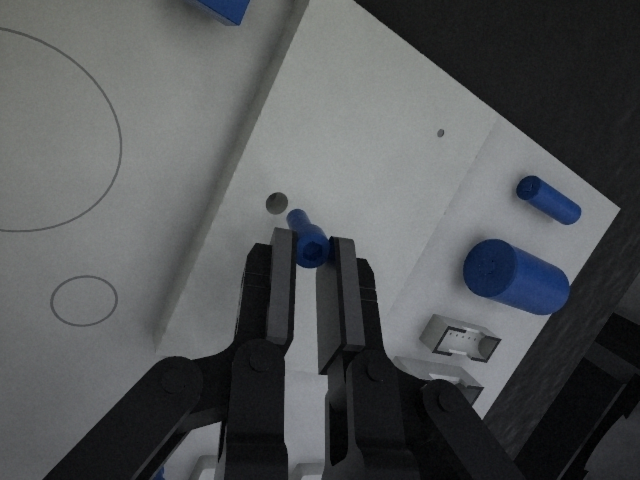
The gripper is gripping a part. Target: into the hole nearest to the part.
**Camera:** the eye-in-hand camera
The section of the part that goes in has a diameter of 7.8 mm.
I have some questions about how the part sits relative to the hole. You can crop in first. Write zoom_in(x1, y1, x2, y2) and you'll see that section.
zoom_in(220, 160, 350, 290)
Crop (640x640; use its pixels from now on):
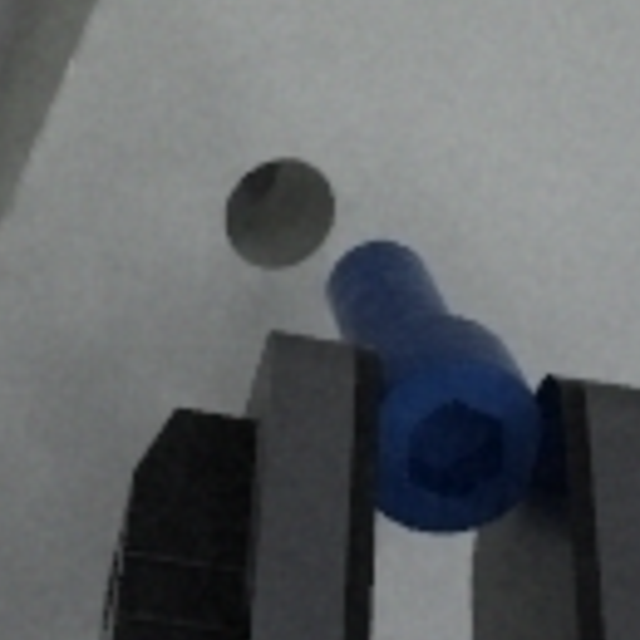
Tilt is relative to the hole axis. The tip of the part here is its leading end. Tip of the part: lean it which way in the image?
Left
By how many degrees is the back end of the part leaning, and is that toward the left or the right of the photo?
12°, toward the left.
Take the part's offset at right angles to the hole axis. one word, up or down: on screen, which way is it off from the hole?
down
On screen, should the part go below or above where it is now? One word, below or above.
above
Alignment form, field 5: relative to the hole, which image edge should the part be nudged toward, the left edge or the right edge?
Left edge
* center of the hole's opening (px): (281, 215)
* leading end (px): (377, 286)
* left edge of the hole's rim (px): (226, 224)
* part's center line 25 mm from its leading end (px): (448, 439)
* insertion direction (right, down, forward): [-0.43, -0.40, 0.81]
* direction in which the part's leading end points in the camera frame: [-0.23, -0.43, 0.87]
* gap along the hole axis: 12.5 mm
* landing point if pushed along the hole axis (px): (316, 229)
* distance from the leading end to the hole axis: 3.3 mm
